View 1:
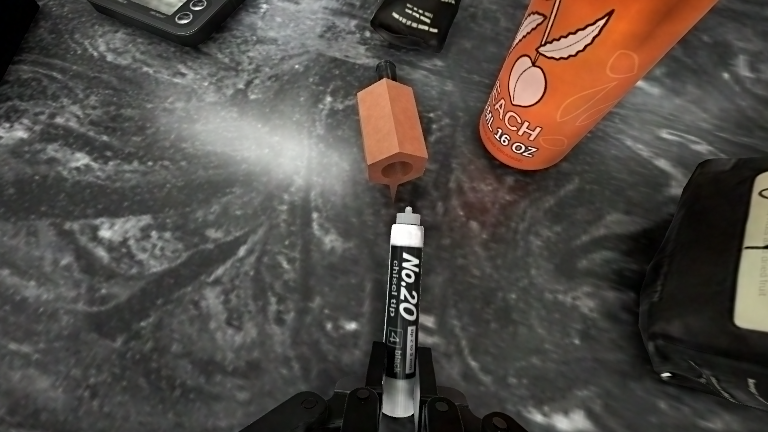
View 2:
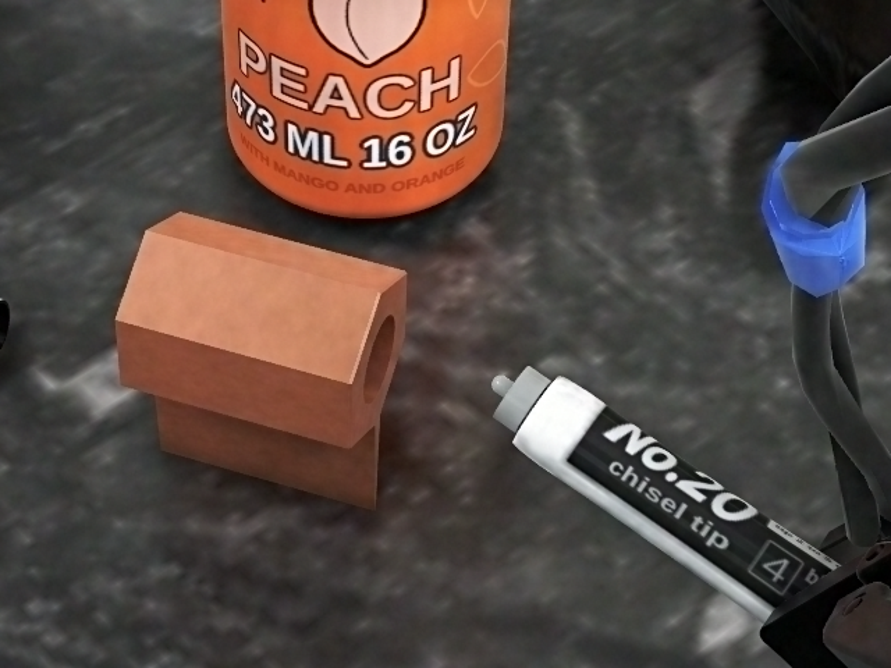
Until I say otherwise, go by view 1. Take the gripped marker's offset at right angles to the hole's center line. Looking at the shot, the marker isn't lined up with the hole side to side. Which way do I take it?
Left
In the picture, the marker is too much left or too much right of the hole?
Too much right
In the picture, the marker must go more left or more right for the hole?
More left
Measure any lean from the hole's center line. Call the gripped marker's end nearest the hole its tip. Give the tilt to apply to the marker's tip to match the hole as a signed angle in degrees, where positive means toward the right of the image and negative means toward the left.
-14°
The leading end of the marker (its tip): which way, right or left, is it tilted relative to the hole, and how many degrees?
Right, 14°
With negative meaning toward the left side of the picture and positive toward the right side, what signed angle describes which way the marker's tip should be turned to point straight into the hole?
-14°
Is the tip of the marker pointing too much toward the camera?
Yes
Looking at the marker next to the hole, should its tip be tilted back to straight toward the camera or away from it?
Its tip should be tilted back away from the camera.
